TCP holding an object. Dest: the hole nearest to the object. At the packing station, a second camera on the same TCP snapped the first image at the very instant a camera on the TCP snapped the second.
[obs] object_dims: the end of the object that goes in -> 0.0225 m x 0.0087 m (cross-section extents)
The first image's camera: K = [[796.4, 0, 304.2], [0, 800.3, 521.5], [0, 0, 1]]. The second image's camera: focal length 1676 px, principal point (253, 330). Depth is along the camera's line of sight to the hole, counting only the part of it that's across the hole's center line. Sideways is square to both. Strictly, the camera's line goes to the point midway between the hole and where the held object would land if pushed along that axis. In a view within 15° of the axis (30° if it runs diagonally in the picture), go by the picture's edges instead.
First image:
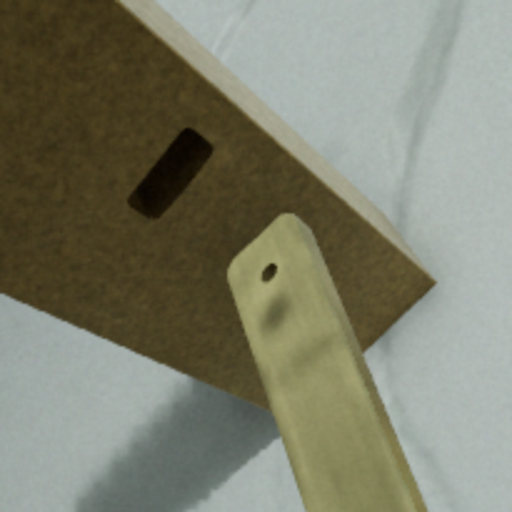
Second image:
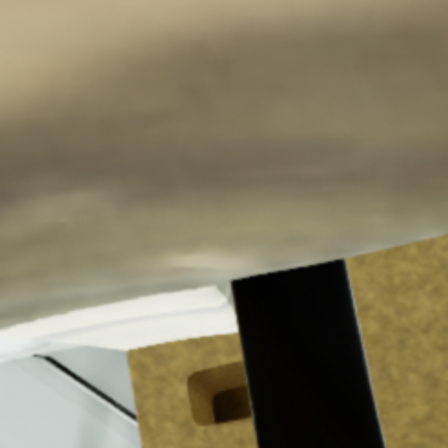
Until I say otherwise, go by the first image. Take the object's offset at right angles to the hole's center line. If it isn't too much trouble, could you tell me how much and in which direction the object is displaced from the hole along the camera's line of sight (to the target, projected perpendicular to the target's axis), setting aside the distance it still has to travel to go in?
7.7 mm away from the camera
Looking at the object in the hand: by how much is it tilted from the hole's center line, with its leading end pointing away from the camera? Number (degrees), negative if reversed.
6
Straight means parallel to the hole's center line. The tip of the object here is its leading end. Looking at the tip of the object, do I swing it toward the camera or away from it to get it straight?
Toward
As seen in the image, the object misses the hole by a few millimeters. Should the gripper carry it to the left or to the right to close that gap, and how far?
To the left, 11.2 mm
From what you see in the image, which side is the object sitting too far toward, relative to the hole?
The right
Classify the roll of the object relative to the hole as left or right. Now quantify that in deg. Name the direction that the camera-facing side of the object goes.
right, 1°
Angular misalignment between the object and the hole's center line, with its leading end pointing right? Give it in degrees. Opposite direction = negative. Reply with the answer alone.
8
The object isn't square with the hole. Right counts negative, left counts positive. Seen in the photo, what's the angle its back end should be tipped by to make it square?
-8°
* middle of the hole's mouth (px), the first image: (171, 176)
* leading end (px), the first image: (266, 244)
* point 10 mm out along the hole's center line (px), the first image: (184, 199)
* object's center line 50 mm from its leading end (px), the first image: (322, 393)
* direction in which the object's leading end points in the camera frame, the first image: [-0.26, -0.81, 0.53]
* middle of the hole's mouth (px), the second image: (252, 388)
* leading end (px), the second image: (178, 317)
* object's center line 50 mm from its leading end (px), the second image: (165, 306)
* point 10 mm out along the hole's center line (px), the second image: (246, 382)
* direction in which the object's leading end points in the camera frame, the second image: [-0.01, 0.03, 1.00]
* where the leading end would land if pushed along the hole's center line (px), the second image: (202, 341)
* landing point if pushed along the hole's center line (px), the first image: (220, 173)
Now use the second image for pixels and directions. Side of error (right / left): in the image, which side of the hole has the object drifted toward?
Left
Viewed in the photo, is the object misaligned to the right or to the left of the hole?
Left
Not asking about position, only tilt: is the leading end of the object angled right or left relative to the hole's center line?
left
